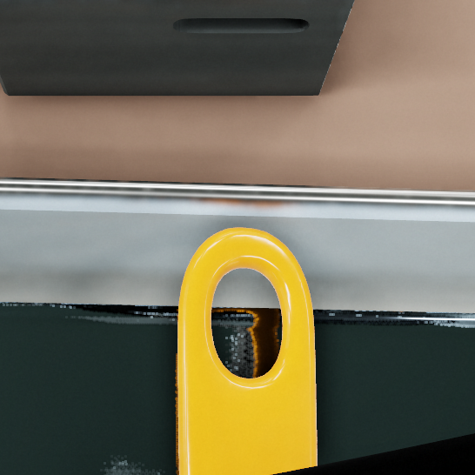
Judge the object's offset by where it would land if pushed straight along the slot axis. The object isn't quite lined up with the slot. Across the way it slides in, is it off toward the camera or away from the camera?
toward
